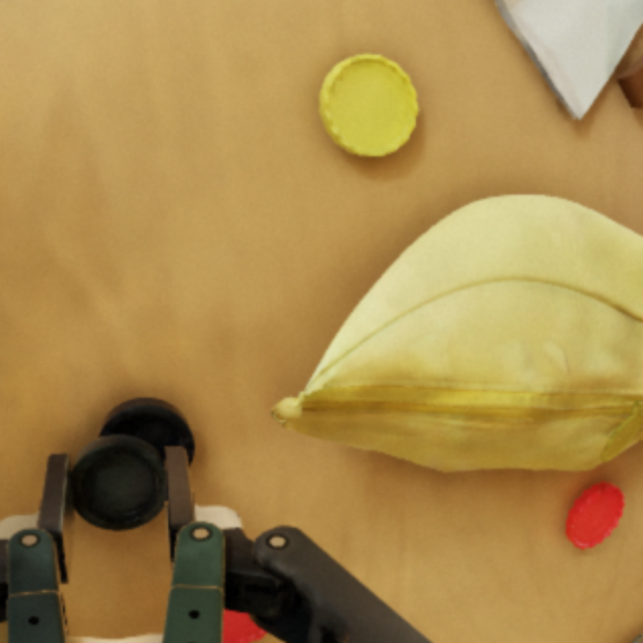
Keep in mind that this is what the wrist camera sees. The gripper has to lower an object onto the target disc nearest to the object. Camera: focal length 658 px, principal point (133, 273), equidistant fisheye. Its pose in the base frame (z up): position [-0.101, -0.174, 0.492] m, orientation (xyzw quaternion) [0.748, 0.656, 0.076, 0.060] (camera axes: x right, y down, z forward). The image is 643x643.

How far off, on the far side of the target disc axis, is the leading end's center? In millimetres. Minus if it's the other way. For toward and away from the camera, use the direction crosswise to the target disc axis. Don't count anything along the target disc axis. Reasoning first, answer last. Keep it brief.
Leading end at (118, 478), target disc at (145, 450)
Gap along the axis ≈ 3.1 mm
Pushed straight on, it lands at (118, 473)
Its miss has a component of 20.9 px to the far side
Scale that way ≈ 2.74 px/mm
Offset = 20.9 / 2.74 = 7.6 mm
So: 7.6
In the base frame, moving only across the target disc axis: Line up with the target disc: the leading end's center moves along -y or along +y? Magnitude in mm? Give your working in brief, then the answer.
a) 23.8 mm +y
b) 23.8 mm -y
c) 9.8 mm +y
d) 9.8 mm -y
Move right ≈ 9.3 mm, along [0.07, 1.00, 0.00]
Move to the far side ≈ -7.6 mm, along [1.00, -0.07, 0.00]
y: 9.3 × 1.0 + -7.6 × -0.07 = 9.8 mm
So: c
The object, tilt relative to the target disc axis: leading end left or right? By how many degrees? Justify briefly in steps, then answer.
Leading end at (118, 478)
10 mm back along its center line: (119, 493)
If it were straight, that would be at (118, 493)
The difference has a component of 0.4 px right
At about 3.29 px/mm, that's 0.4 / 3.29 = 0.1 mm
Its tail end leans asin(0.1 / 10) = 1° that way, so its leading end points left
So: left, 1 degree
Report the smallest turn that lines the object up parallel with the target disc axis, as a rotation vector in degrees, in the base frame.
[1, 0, 0]
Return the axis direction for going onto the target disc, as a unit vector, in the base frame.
[0.00, 0.00, -1.00]
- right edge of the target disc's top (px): (195, 446)
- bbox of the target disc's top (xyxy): [96, 405, 194, 493]
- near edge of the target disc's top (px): (142, 405)
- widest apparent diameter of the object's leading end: 99 px
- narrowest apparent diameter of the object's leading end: 85 px
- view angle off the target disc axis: 26 degrees
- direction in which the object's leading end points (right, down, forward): [-0.05, -0.19, 0.98]
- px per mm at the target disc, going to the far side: 2.8
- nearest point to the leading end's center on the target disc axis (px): (146, 455)
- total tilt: 1 degree
